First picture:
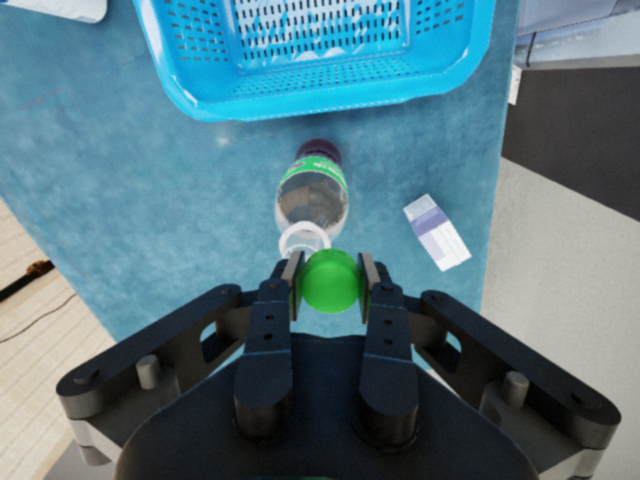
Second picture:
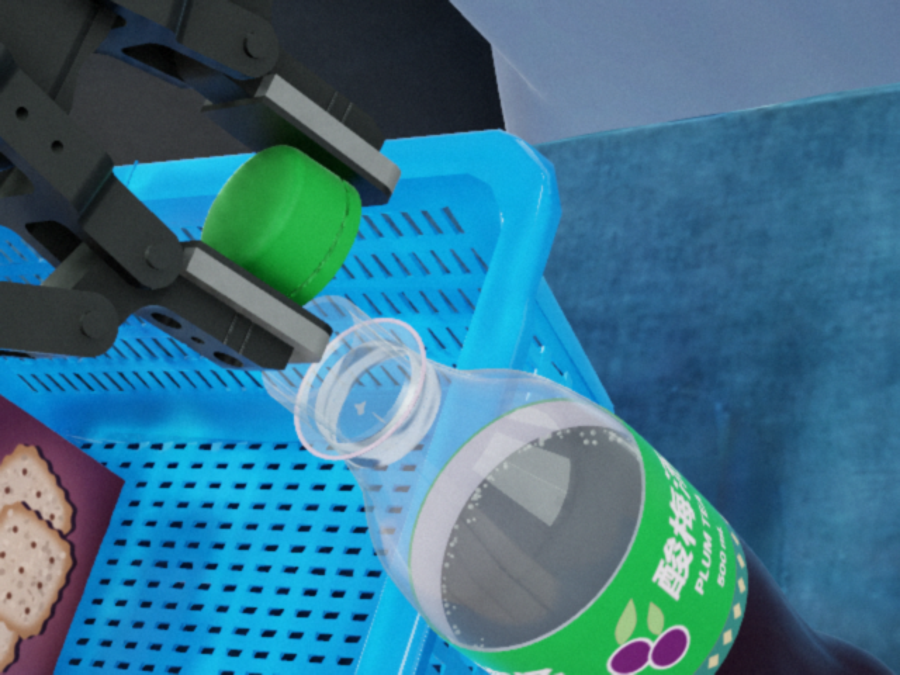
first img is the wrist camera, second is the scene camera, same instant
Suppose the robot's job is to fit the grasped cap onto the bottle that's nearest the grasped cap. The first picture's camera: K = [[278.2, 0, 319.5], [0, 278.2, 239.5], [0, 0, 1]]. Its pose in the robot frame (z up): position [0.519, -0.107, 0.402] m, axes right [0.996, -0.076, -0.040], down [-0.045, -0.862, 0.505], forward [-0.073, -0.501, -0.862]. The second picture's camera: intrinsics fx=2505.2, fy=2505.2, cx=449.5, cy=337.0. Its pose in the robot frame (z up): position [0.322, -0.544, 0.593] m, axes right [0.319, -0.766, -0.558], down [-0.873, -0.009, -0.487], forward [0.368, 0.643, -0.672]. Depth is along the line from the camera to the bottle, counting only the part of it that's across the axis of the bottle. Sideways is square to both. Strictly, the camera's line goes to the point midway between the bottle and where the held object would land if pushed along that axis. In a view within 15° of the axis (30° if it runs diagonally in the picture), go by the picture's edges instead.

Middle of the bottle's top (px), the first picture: [302, 262]
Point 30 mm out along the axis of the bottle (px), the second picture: [218, 273]
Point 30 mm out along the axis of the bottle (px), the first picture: [296, 297]
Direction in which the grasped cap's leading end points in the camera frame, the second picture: [0.70, 0.48, 0.53]
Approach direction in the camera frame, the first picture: [0.04, -0.50, 0.86]
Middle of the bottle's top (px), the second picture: [310, 348]
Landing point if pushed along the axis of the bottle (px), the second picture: [341, 277]
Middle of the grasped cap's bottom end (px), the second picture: [308, 248]
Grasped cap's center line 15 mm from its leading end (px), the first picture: [330, 287]
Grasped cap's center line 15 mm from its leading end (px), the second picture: [253, 210]
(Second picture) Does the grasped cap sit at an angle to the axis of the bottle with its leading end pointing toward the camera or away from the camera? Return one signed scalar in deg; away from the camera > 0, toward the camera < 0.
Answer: -9.9
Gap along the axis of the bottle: 11 mm
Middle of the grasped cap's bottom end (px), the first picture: [330, 274]
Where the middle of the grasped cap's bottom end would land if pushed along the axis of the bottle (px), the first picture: [330, 262]
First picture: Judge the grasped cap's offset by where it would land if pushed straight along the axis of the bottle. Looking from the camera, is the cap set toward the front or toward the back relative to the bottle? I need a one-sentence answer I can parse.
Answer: It is set toward the front.
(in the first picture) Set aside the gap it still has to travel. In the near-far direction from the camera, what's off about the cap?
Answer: It's too near the camera.
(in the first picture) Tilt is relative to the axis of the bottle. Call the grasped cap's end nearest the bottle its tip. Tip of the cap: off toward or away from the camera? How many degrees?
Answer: Away, 11.1°
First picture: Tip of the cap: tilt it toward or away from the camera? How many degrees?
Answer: Toward, 11.1°
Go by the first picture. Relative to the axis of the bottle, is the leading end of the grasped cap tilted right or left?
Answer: Right
